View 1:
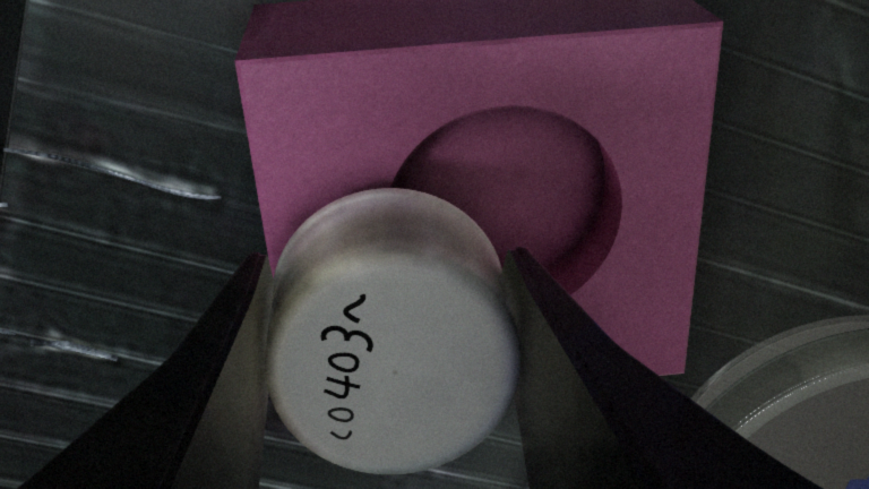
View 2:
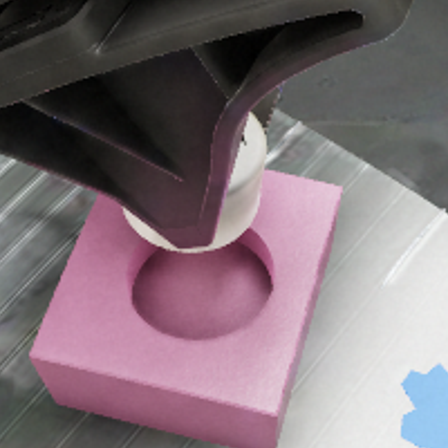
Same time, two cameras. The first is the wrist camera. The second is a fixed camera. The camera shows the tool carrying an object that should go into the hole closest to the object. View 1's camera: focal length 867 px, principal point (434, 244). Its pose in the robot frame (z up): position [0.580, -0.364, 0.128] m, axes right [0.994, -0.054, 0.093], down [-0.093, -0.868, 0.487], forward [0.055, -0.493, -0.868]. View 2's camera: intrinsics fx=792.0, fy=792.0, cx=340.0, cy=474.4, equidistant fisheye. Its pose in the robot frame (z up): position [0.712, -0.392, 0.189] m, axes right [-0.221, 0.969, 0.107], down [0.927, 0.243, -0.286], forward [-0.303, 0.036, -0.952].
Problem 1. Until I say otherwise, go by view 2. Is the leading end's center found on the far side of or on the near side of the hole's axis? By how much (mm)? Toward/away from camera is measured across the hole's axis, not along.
Far side, 23.6 mm
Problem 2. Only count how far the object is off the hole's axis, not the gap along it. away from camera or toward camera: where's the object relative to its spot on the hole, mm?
away from camera, 23.6 mm
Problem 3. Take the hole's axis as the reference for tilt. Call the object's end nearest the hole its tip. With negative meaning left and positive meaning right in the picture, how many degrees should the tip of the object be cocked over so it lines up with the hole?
6.1°
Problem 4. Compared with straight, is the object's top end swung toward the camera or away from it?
The top end is swung toward the camera.
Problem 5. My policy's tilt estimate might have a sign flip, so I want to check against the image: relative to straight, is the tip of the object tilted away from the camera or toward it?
The tip is tilted away from the camera.
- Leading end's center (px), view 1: (389, 296)
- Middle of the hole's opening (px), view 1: (504, 219)
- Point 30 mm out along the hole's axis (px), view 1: (537, 313)
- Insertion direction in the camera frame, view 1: [-0.09, -0.49, 0.87]
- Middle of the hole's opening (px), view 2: (200, 273)
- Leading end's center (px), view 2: (190, 194)
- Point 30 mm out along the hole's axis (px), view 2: (194, 213)
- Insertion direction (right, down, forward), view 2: [-0.11, 0.29, 0.95]
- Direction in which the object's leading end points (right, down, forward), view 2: [-0.22, 0.26, 0.94]
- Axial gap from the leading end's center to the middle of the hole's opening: 6.8 mm
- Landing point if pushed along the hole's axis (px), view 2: (191, 208)
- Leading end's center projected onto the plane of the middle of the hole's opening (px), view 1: (387, 276)
